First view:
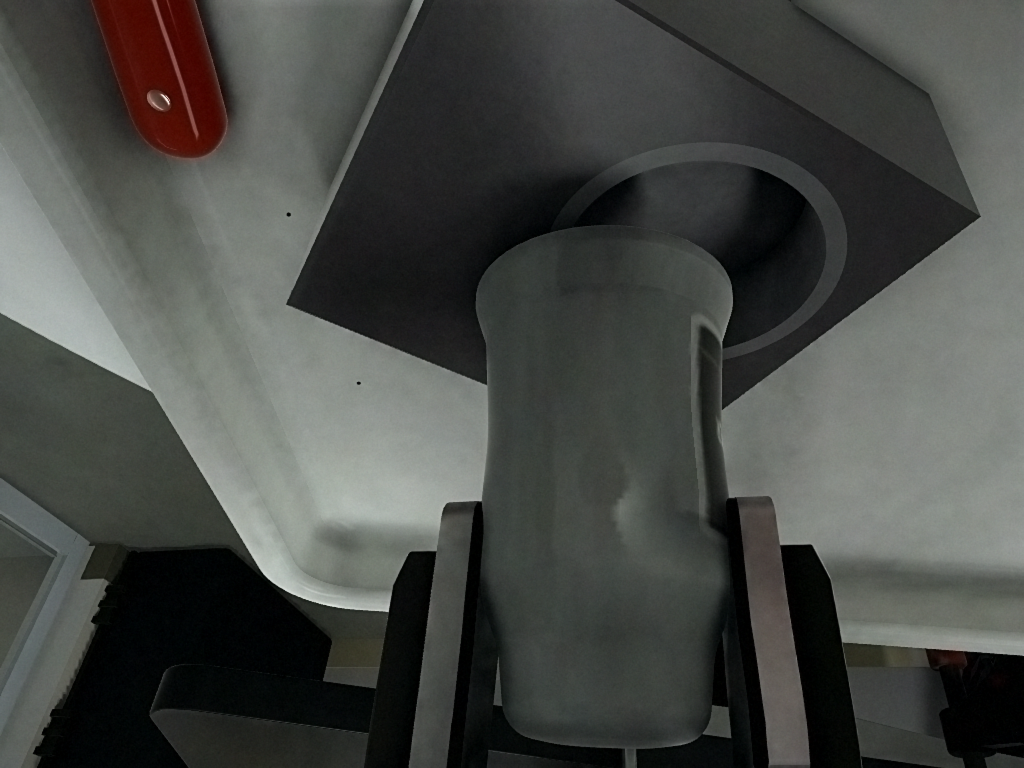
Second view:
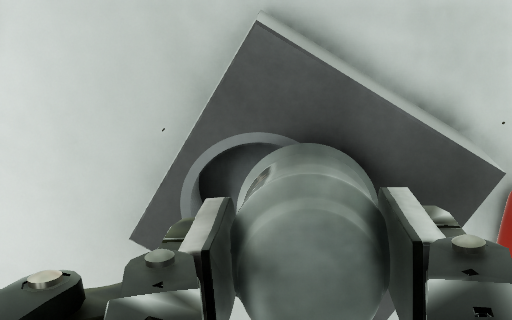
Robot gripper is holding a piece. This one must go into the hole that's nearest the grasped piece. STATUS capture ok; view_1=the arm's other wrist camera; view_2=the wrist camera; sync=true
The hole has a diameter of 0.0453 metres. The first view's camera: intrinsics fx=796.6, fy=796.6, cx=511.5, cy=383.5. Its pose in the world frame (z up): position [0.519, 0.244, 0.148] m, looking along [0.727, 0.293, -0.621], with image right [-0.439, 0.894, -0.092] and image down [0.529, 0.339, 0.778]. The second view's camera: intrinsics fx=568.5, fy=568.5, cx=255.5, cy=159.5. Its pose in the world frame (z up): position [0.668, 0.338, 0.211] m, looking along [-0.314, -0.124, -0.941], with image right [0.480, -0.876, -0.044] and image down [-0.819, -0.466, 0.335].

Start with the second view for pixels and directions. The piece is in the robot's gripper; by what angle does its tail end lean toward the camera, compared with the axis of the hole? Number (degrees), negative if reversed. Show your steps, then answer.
Leading end at (307, 212)
50 mm back along its center line: (309, 256)
If it were straight, that would be at (315, 303)
The difference has a component of 43.8 px toward the camera
At about 3.81 px/mm, that's 43.8 / 3.81 = 11.5 mm
Its tail end leans asin(11.5 / 50) = 13° that way, so its leading end points away from the camera
Answer: 13
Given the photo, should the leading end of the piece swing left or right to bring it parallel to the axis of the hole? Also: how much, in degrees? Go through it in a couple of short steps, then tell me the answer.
Leading end at (307, 212)
50 mm back along its center line: (309, 256)
If it were straight, that would be at (315, 303)
The difference has a component of 7.4 px left
At about 4.38 px/mm, that's 7.4 / 4.38 = 1.7 mm
Its tail end leans asin(1.7 / 50) = 2° that way, so its leading end points right
Answer: 2° left
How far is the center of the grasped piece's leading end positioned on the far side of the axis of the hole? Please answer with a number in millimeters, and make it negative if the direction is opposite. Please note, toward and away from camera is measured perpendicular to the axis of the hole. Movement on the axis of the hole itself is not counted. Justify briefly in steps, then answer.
The second view: leading end at (307, 212), hole at (259, 208)
The first view: leading end at (601, 298), hole at (690, 268)
Let g be the gap along the axis, d the offset away from the second view's camera, and s the offset to the right in the second view
s ≈ 15.3 mm
In the second view it looks -0.2 mm out along the axis: 0.42 g + 0.91 d - 0.09 s = -0.2
In the first view it looks 3.6 mm out along the axis: 0.68 g - 0.72 d - 0.12 s = 3.6
Solving: g = 6.3 mm, d = -1.6 mm
Answer: -1.6
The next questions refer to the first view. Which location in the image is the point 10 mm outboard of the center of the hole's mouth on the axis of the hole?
(692, 309)
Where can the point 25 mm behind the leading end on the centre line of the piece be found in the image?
(603, 430)
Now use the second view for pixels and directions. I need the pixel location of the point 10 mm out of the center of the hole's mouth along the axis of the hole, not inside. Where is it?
(258, 221)
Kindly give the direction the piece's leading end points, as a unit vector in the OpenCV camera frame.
[0.08, -0.11, 0.99]
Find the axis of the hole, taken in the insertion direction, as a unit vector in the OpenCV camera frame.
[0.04, -0.33, 0.94]
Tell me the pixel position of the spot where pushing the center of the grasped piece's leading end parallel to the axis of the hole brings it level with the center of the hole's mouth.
(306, 204)
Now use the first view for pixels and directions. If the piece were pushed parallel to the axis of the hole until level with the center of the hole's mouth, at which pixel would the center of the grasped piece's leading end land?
(602, 273)
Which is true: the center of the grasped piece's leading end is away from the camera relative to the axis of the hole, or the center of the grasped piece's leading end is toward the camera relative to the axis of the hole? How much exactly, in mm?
0.3 mm away
